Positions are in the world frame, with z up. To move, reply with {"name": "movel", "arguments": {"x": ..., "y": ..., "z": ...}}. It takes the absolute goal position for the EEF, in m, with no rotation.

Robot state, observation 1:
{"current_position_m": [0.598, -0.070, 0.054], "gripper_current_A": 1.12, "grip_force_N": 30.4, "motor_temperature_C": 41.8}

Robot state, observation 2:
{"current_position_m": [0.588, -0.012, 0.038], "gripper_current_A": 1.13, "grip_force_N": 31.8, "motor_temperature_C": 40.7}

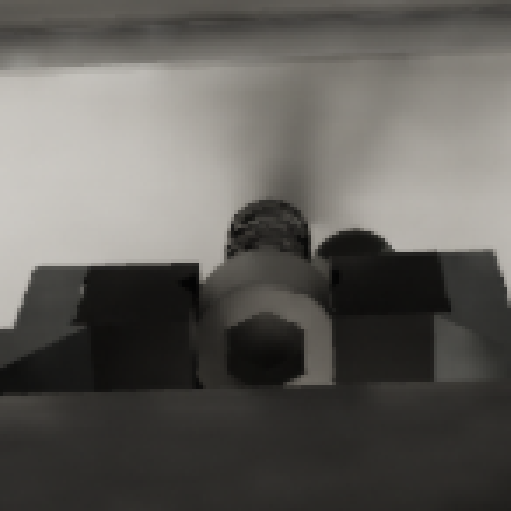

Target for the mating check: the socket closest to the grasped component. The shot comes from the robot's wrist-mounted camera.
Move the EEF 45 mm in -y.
{"name": "movel", "arguments": {"x": 0.588, "y": -0.057, "z": 0.038}}

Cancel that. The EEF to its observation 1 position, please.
{"name": "movel", "arguments": {"x": 0.598, "y": -0.070, "z": 0.054}}

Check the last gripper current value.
1.13 A
